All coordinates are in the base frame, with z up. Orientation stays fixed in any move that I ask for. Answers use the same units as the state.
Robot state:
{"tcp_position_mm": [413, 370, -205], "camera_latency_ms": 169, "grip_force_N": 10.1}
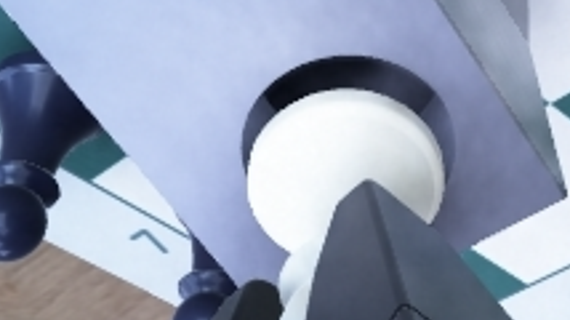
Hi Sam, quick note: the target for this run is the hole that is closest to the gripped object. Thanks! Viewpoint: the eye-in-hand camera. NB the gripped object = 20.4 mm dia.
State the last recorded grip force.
10.1 N
